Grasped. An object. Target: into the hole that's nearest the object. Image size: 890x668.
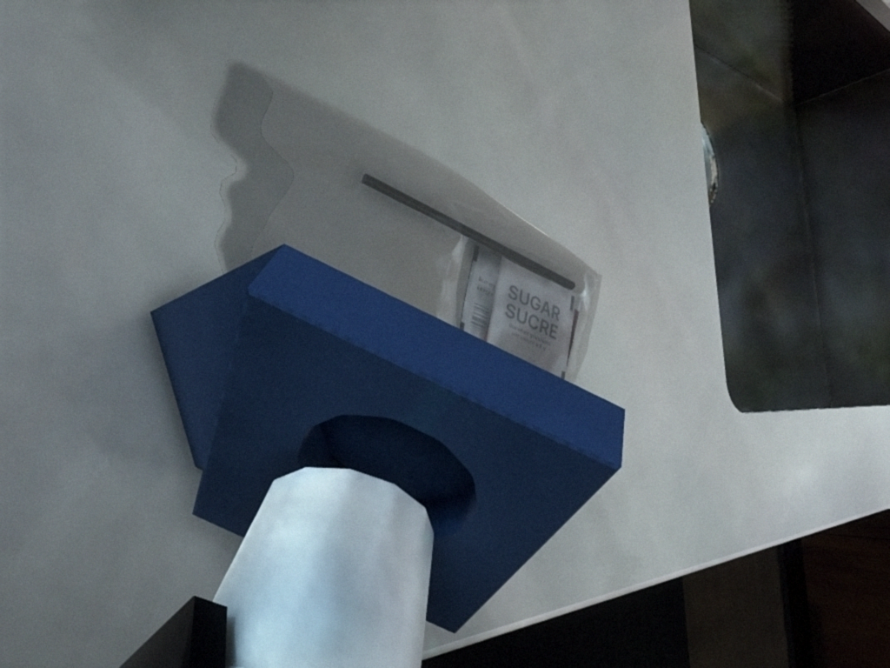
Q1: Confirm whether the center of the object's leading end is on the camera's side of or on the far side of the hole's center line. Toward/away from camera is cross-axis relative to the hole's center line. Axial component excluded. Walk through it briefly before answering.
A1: Leading end at (350, 513), hole at (385, 482)
Gap along the axis ≈ 3.0 mm
Pushed straight in, it lands at (355, 502)
Its miss has a component of 30.3 px away from the camera
Scale that way ≈ 2.69 px/mm
Offset = 30.3 / 2.69 = 11.3 mm
So: Far side

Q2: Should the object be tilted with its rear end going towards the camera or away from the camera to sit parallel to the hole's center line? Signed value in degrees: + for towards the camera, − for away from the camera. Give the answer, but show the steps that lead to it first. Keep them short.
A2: If it were straight, the object would be seen about 58° from end-on
It's seen about 62° from end-on
Its rear end leans 62 - 58 = 4° away from the camera, so its leading end points towards the camera
So: 4

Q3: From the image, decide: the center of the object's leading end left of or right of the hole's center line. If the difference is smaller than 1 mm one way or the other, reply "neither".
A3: Left
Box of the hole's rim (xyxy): [297, 414, 477, 541]
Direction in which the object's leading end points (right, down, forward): [0.15, -0.70, 0.70]
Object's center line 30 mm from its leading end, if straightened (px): (294, 644)
